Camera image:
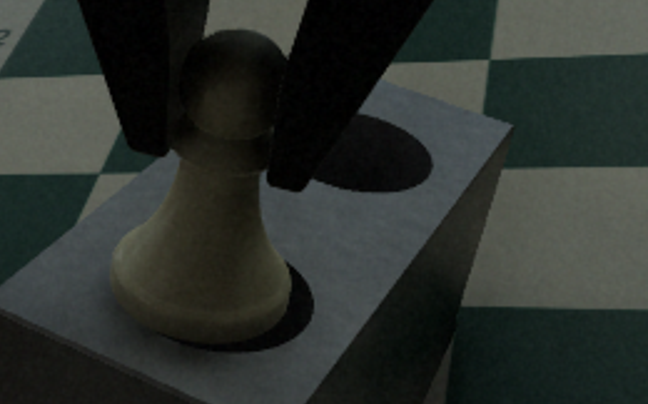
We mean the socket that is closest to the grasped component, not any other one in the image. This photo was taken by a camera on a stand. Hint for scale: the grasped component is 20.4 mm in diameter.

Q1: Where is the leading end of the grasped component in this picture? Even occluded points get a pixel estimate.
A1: (198, 292)
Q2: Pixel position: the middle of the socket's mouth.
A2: (216, 289)
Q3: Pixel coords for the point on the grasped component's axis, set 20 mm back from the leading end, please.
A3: (225, 140)
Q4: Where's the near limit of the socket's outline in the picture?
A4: (206, 350)
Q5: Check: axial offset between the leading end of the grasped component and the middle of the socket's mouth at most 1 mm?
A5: yes
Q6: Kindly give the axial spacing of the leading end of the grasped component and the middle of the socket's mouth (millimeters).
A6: 0.1
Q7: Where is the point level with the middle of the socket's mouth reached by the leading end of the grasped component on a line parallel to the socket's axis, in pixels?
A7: (197, 292)
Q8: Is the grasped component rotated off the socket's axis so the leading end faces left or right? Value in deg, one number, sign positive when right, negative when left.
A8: -0.3
